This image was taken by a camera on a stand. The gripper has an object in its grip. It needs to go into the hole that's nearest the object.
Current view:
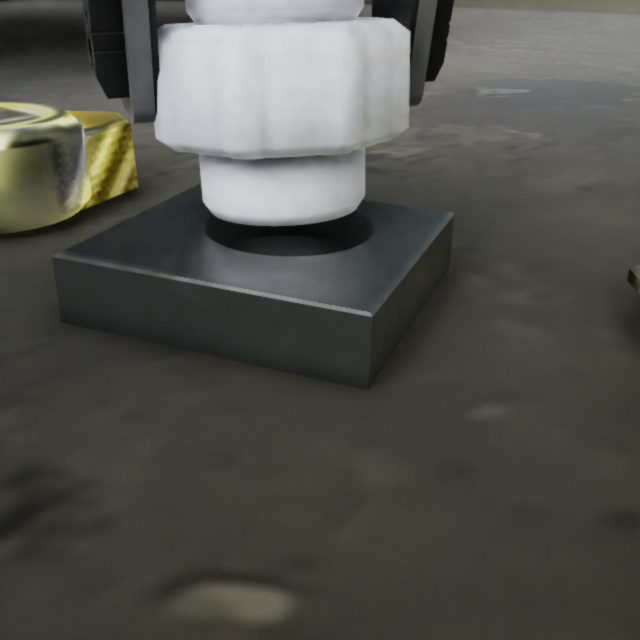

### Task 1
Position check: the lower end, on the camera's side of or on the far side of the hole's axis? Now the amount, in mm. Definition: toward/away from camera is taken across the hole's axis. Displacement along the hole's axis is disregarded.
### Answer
far side, 4 mm

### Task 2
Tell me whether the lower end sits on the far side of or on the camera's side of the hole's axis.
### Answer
far side

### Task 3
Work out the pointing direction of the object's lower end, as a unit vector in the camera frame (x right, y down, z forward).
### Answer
[0.03, 0.92, 0.38]

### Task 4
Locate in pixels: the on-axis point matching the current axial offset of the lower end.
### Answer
[289, 211]

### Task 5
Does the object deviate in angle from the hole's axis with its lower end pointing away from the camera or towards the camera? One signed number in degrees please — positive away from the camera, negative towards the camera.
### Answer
-3

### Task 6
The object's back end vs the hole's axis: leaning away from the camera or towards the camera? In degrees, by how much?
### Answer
away, 3 deg

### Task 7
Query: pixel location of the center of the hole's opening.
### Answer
[289, 225]

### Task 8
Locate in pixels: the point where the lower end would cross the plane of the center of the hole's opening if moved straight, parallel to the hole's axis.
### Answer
[284, 220]

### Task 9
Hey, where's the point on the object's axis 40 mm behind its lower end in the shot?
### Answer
[277, 47]

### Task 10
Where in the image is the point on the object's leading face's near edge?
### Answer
[284, 227]

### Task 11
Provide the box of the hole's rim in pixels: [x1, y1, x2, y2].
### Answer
[203, 200, 374, 256]

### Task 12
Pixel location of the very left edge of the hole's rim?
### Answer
[204, 225]
